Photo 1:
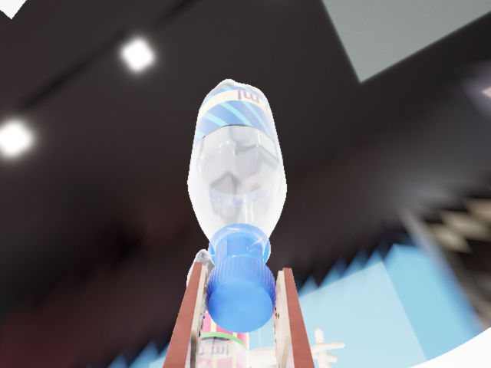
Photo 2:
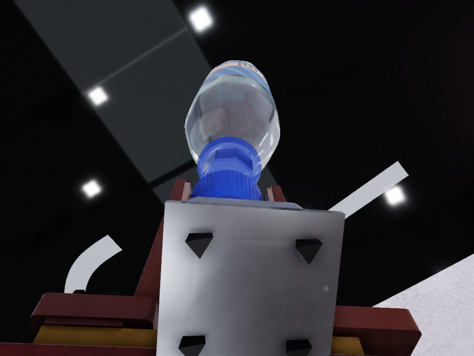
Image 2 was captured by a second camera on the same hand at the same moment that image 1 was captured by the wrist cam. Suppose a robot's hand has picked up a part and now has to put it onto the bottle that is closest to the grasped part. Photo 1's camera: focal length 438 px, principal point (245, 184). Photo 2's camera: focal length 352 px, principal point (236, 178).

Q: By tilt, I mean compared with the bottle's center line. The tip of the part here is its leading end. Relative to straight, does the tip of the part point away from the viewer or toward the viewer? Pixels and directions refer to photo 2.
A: toward
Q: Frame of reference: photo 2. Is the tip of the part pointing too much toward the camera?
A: Yes
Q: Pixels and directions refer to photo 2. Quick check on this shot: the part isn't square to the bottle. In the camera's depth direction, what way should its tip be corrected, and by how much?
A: Away from the camera, 6.5°
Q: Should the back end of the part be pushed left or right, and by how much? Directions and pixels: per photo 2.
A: Left, 3.3°
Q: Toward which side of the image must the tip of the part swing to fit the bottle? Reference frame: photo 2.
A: Right
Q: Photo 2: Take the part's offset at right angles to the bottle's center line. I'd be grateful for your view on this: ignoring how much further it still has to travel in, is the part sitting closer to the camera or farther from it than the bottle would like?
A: farther
